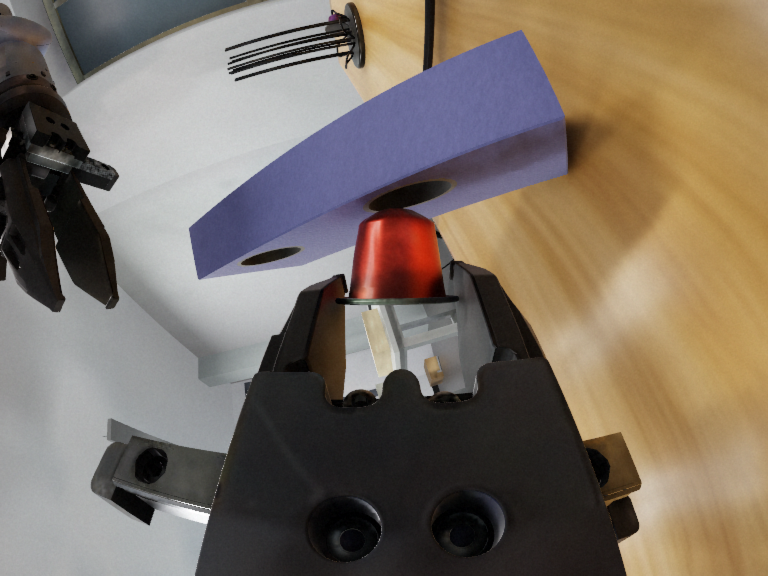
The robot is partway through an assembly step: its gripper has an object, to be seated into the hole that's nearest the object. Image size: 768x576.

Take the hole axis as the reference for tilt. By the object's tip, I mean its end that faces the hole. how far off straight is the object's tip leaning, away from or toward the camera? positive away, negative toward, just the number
+2°

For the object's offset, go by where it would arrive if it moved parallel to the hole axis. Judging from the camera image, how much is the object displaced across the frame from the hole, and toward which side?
5.8 mm toward the left

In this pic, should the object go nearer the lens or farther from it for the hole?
Farther

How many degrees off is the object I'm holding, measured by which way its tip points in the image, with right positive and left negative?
14°
